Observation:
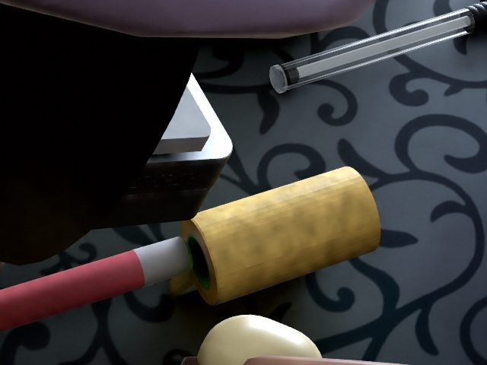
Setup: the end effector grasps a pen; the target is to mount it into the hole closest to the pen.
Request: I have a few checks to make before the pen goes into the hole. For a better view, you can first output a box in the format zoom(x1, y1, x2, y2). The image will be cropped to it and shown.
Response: zoom(30, 140, 240, 350)
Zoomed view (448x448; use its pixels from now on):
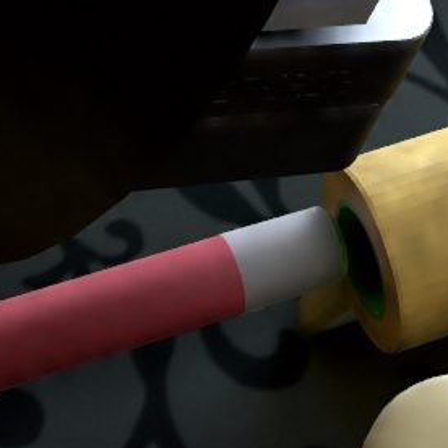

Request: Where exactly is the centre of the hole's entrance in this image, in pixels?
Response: (360, 259)

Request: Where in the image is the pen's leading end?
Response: (334, 242)

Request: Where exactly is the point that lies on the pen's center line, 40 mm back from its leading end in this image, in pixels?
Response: (65, 325)

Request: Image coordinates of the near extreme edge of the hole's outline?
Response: (375, 254)

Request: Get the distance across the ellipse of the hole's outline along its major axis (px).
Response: 113 px

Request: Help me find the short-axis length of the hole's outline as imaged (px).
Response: 30 px

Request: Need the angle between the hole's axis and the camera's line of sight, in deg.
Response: 74°

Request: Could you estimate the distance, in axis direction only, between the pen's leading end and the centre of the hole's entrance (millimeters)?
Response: 0.3 mm

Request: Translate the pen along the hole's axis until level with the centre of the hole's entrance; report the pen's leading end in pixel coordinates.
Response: (336, 241)

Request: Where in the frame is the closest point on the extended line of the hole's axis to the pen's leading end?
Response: (358, 260)

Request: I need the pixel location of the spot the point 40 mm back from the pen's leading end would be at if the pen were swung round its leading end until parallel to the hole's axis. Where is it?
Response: (65, 329)

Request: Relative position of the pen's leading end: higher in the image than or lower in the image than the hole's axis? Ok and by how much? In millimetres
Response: Higher, 3.4 mm

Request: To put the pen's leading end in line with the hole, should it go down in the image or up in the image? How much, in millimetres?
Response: Down, 3.4 mm

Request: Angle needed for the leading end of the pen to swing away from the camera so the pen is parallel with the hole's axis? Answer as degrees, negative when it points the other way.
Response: -2

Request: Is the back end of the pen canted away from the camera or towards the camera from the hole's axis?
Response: Towards

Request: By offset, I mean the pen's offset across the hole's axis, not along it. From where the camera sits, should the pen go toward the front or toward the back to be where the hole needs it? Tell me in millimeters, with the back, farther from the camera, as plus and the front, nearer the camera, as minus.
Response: -8.8 mm

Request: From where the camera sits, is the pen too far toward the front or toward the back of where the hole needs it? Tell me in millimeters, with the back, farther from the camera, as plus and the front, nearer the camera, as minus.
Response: +8.8 mm
